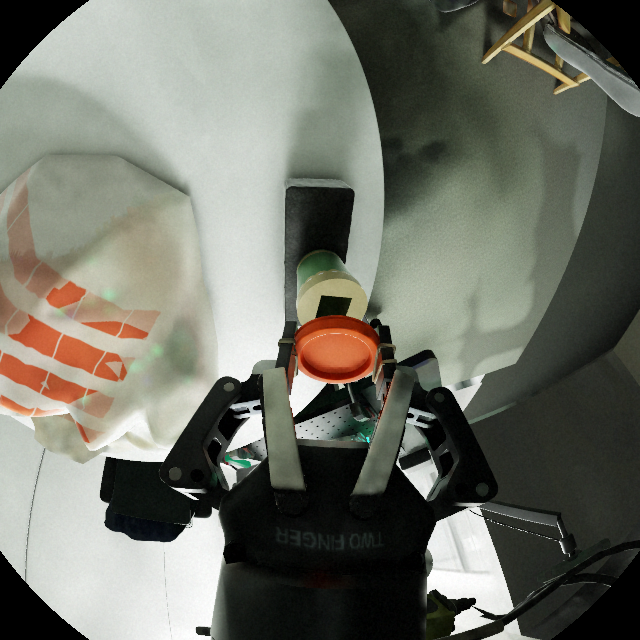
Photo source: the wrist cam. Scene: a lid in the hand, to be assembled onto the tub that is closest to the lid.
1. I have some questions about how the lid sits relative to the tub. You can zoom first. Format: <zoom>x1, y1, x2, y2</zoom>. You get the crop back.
<zoom>240, 220, 410, 390</zoom>
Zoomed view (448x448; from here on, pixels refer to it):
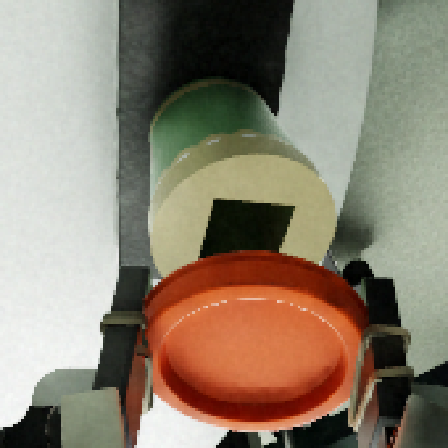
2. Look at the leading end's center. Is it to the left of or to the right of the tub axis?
Left
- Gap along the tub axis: 29.6 mm
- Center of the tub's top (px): [245, 235]
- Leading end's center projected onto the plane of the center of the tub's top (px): [227, 253]
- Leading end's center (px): [253, 340]
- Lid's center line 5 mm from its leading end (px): [253, 357]
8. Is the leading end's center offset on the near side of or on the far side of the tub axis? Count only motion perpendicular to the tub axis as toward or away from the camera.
Far side
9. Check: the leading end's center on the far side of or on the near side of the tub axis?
Far side
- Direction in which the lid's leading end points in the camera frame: [0.06, -0.67, 0.74]
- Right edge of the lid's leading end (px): [371, 322]
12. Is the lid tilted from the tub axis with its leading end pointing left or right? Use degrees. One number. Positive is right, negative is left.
13
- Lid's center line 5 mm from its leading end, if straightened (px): [258, 357]
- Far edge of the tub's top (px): [265, 299]
